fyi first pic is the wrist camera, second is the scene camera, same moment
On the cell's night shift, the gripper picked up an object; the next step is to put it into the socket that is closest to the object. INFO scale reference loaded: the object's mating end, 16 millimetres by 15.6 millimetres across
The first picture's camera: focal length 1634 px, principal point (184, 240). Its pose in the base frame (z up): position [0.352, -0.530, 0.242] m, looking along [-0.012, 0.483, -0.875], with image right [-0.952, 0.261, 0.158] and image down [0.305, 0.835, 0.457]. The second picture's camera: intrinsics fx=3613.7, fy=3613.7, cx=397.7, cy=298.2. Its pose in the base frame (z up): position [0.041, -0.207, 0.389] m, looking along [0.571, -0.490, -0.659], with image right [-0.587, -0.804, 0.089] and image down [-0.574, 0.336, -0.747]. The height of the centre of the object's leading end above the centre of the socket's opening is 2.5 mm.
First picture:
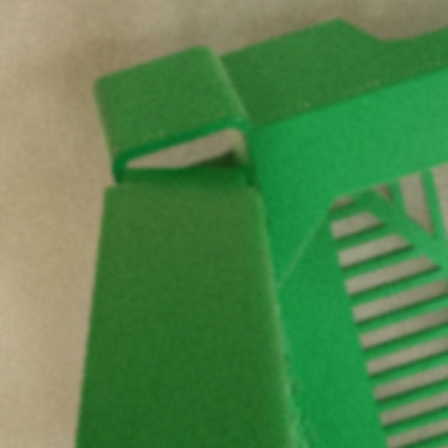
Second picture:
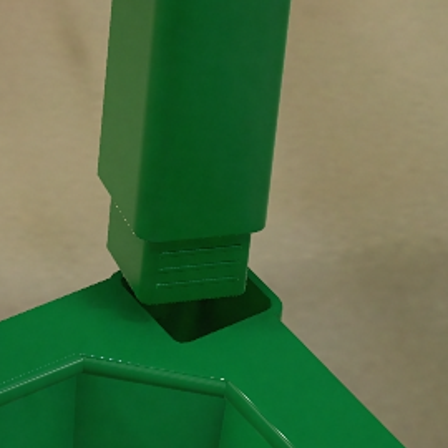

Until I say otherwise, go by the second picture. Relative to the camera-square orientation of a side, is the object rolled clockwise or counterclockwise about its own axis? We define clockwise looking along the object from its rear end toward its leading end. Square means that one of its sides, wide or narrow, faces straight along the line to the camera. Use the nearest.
Counterclockwise
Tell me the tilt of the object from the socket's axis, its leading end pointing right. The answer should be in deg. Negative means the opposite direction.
-2
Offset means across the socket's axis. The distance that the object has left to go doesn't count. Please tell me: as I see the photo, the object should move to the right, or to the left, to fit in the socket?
To the right
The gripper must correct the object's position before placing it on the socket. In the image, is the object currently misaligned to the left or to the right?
To the left
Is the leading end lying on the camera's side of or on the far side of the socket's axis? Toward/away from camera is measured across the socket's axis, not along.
Far side
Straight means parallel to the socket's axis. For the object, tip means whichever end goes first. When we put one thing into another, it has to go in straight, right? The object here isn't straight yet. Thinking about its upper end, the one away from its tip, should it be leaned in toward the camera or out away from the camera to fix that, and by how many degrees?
In toward the camera, 10 degrees.
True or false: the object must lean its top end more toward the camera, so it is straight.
True
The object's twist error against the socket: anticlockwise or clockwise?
The twist error is clockwise.
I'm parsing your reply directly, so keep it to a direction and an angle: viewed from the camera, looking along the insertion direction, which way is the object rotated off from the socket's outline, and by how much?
clockwise 15°
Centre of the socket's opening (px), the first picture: (197, 198)
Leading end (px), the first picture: (185, 224)
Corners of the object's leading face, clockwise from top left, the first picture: (122, 167), (246, 166), (245, 278), (125, 280)
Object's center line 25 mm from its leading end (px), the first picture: (185, 305)
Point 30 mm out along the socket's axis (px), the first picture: (241, 313)
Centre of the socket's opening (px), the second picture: (196, 291)
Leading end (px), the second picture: (176, 271)
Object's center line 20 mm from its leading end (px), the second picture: (189, 147)
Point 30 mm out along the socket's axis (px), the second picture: (207, 124)
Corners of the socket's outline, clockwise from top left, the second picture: (116, 278), (211, 240), (276, 305), (179, 345)
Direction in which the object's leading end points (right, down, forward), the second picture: [-0.12, 0.85, 0.52]
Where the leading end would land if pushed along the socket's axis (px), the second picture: (176, 285)
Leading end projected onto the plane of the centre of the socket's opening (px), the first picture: (182, 215)
